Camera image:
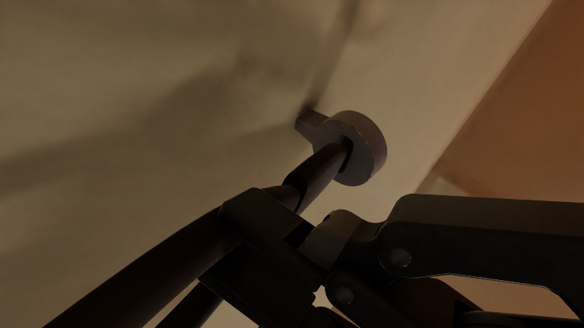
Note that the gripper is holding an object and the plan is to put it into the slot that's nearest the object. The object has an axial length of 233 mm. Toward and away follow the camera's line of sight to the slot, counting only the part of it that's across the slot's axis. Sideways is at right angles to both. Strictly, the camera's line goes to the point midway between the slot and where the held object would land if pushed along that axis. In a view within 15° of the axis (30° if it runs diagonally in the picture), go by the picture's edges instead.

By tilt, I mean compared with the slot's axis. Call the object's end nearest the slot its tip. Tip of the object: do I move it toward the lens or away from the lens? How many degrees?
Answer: Toward the lens, 23°

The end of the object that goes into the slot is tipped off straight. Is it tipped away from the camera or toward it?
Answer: away

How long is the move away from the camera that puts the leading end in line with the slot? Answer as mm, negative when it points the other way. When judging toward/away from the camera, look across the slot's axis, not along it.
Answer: -1.9
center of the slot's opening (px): [340, 154]
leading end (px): [332, 161]
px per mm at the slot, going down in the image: 1.4
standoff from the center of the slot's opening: 8.4 mm
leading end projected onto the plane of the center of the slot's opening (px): [339, 155]
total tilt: 23 degrees
